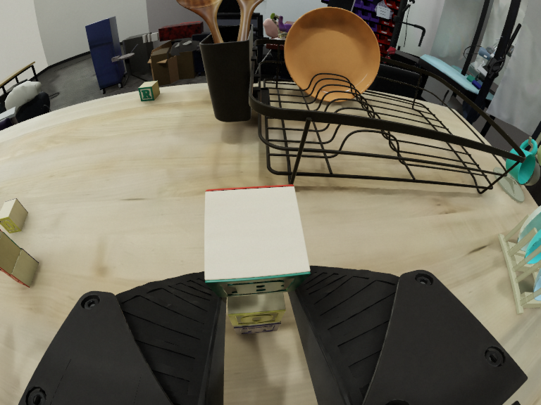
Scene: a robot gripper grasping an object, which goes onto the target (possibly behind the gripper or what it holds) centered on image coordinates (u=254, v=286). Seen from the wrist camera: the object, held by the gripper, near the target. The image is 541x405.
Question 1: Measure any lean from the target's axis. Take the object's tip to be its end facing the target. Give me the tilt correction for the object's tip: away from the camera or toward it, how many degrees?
Toward the camera, 10°
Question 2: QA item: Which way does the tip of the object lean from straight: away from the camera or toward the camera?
The tip leans 10° away from the camera.
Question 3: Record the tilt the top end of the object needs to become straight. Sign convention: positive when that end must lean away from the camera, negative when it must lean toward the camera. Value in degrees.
10°
